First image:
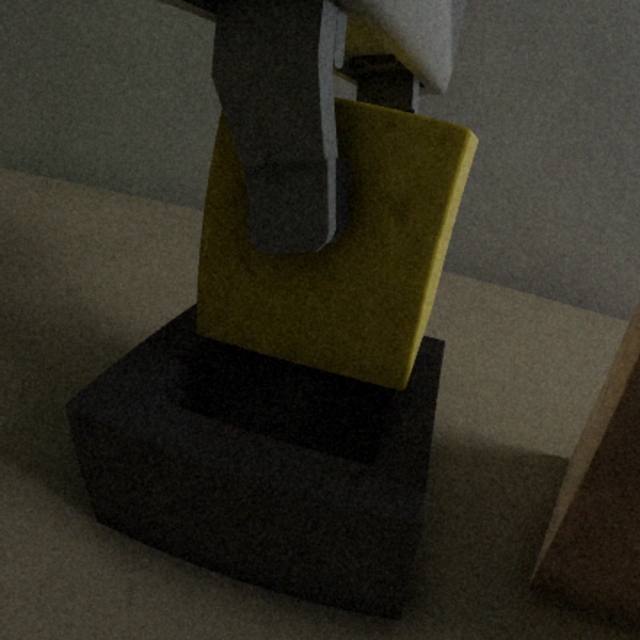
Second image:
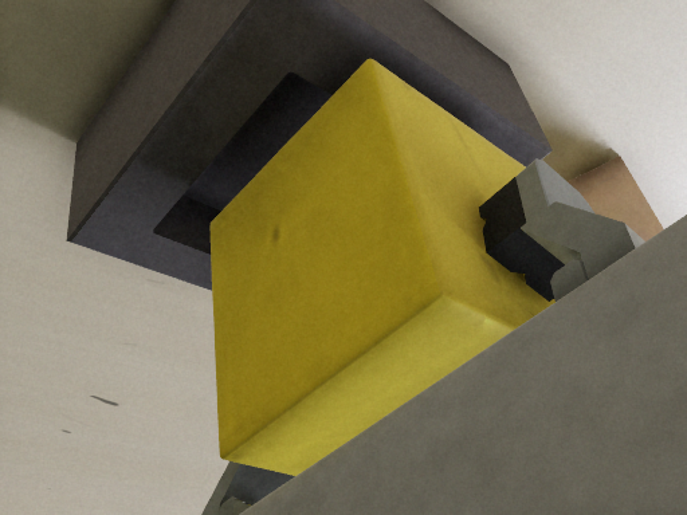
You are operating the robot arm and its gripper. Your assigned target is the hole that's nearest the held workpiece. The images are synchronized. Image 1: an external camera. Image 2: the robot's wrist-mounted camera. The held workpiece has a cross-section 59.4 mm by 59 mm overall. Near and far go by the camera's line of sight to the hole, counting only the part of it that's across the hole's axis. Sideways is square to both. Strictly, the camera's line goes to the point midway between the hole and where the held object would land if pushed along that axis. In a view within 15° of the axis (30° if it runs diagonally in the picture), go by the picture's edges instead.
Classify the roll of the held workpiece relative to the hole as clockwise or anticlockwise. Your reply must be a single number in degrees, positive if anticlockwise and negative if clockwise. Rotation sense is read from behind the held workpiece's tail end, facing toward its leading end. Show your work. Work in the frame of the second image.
Across its leading end, its midline runs from (301, 264) to (462, 120)
Matched to the hole, that would run from (303, 265) to (460, 118)
So it's rolled about 1° clockwise
=> -1

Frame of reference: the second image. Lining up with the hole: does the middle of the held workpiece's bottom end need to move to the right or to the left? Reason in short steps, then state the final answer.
Leading end at (375, 198), hole at (312, 204)
Gap along the axis ≈ 9.5 mm
Pushed straight in, it lands at (368, 172)
Its miss has a component of 61.4 px to the right
Scale that way ≈ 3.82 px/mm
Offset = 61.4 / 3.82 = 16.1 mm
=> left

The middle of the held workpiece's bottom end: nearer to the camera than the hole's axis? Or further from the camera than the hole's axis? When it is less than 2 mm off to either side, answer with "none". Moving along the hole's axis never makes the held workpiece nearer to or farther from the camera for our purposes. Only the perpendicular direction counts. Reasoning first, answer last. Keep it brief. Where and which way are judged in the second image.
The second image: leading end at (375, 198), hole at (312, 204)
The first image: leading end at (327, 322), hole at (290, 370)
Let g be the gap along the axis, d the offset away from the second image's camera, and s the offset to the right in the second image
s ≈ 16.1 mm
In the second image it looks 1.3 mm out along the axis: 0.72 g + 0.69 d - 0.04 s = 1.3
In the first image it looks 15.6 mm out along the axis: 0.86 g - 0.43 d + 0.27 s = 15.6
Solving: g = 9.5 mm, d = -7.1 mm
=> nearer

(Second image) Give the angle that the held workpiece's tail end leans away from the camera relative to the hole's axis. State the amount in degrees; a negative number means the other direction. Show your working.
Leading end at (375, 198)
50 mm back along its center line: (418, 366)
If it were straight, that would be at (420, 369)
The difference has a component of 2.7 px nearer to the camera
At about 2.44 px/mm, that's 2.7 / 2.44 = 1.1 mm
Its tail end leans asin(1.1 / 50) = 1° that way, so its leading end points further from the camera
=> -1
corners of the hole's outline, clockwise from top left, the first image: (143, 393), (242, 307), (406, 352), (373, 465)
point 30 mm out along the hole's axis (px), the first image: (303, 268)
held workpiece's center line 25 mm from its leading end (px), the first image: (340, 242)
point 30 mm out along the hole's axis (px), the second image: (329, 293)
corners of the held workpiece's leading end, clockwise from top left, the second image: (369, 54), (538, 174), (379, 299), (208, 222)
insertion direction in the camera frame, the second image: [-0.16, -0.76, 0.63]
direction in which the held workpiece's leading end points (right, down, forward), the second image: [-0.15, -0.75, 0.65]
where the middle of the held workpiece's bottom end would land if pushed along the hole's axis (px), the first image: (323, 349)
